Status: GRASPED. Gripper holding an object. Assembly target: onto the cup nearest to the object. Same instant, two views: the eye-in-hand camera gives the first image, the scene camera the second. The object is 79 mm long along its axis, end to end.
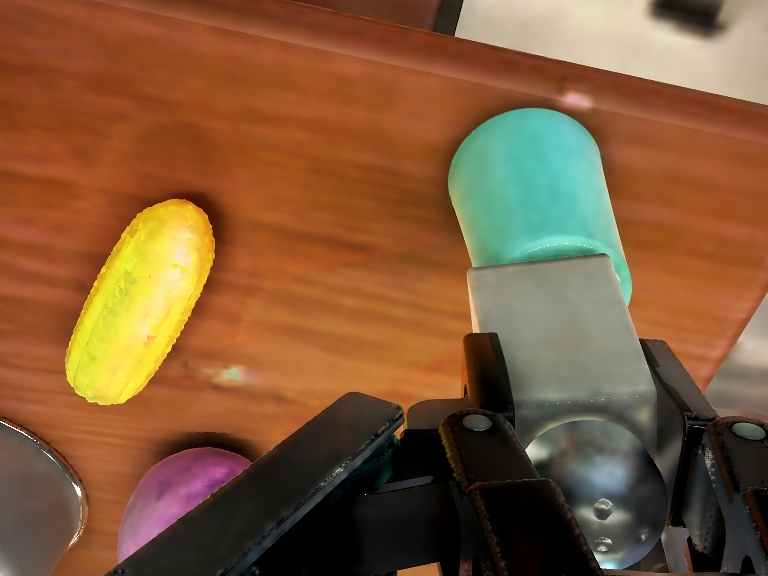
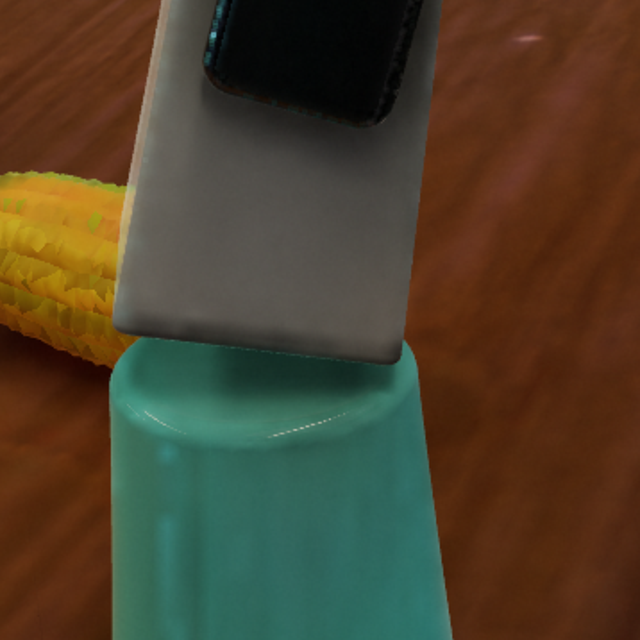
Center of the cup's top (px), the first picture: (558, 301)
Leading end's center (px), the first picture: (540, 320)
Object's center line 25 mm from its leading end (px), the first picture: (555, 372)
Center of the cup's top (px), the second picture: (261, 360)
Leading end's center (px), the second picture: (253, 294)
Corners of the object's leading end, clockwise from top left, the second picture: (120, 224), (382, 256), (400, 371), (110, 337)
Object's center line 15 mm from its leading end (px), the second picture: (270, 183)
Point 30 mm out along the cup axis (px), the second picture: (245, 134)
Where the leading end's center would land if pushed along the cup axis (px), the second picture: (256, 341)
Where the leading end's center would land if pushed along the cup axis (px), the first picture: (537, 305)
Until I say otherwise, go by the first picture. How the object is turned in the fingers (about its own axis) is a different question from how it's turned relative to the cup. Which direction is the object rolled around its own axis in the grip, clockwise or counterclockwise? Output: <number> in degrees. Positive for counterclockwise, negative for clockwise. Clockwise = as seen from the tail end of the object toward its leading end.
+8
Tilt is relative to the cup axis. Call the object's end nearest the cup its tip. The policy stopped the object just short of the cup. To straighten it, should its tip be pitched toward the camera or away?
Its tip should be pitched toward the camera.
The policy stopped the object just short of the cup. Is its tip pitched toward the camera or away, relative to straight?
Its tip is pitched away from the camera.
